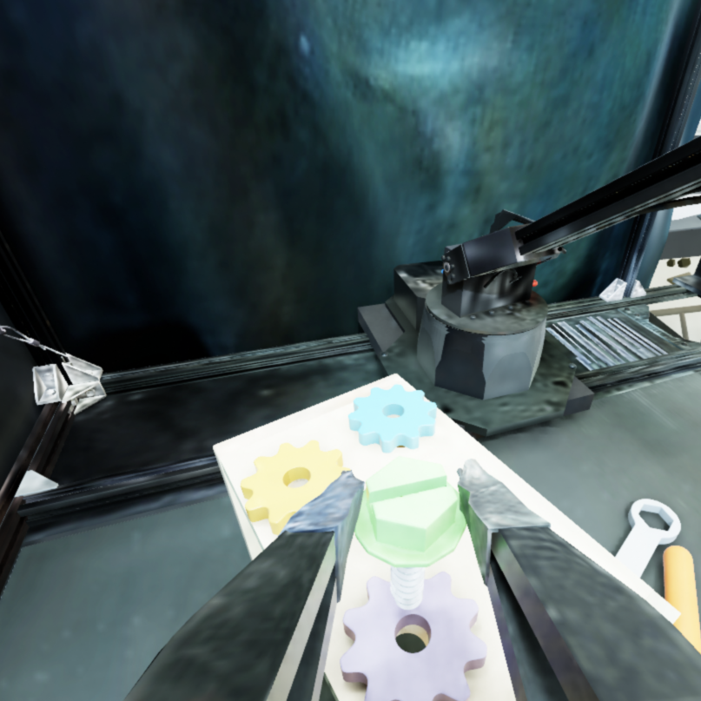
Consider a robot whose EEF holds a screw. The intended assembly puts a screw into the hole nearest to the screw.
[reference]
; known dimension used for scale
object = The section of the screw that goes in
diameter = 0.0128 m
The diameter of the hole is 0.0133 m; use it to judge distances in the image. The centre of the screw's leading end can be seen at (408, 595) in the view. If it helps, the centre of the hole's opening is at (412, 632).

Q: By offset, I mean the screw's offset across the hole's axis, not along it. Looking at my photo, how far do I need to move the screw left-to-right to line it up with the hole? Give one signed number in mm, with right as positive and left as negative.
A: +1.9 mm
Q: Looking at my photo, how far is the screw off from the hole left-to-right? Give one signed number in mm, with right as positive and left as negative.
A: -1.9 mm
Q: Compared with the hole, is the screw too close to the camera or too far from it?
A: Too far
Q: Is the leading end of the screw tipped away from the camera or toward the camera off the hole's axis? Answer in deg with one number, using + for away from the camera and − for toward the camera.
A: 0
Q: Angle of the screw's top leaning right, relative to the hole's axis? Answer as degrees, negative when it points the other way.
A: 1
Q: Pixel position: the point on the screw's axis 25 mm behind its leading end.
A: (410, 556)
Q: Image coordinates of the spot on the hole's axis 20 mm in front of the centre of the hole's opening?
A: (413, 604)
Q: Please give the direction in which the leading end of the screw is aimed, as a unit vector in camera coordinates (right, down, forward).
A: [-0.05, 0.81, 0.58]
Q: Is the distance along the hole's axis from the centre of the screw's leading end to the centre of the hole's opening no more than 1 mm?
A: no
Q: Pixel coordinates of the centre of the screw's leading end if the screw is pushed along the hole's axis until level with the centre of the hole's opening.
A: (408, 607)
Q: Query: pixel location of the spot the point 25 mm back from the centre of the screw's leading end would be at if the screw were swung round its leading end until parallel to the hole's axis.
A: (408, 556)
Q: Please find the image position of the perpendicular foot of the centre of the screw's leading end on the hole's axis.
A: (413, 620)
